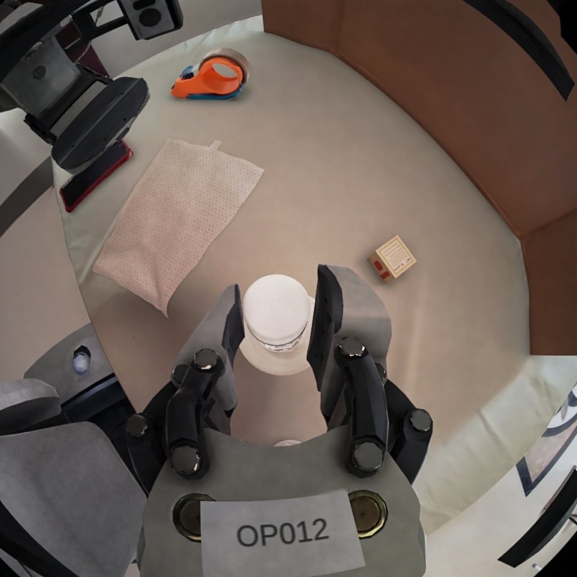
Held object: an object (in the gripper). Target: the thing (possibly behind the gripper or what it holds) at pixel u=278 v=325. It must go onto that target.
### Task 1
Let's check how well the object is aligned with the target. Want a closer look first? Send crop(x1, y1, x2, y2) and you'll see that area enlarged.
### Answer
crop(210, 270, 310, 370)
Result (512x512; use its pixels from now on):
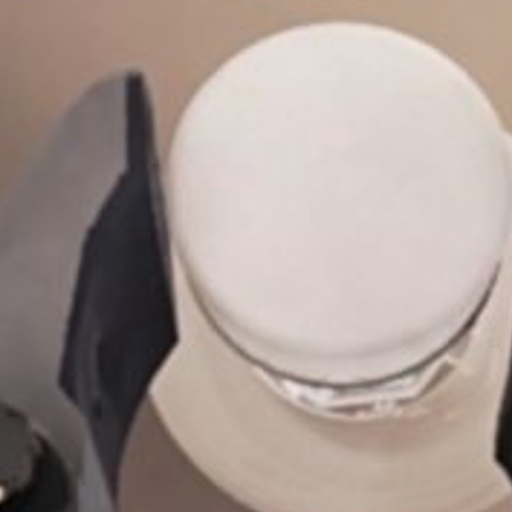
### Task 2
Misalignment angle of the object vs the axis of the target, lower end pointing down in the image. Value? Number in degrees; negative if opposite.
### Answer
8
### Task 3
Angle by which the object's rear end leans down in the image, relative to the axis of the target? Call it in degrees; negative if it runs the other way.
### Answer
-8
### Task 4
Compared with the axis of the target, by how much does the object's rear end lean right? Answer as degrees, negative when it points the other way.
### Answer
0
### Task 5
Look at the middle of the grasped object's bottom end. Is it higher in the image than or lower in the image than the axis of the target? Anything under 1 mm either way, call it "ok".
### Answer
higher
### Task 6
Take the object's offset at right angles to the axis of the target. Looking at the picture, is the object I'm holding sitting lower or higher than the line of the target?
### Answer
higher
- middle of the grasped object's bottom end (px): (341, 231)
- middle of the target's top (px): (352, 286)
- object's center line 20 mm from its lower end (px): (336, 183)
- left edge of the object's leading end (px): (181, 230)
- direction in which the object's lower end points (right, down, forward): [-0.02, 0.30, 0.95]
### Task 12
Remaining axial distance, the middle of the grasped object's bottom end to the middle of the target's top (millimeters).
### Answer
Hard to tell from nearly end-on: roughly 4 to 20 mm. A side view would settle it.
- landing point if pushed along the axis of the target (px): (343, 236)
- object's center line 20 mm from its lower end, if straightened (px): (334, 213)
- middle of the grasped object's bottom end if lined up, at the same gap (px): (351, 283)
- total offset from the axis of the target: 5 mm
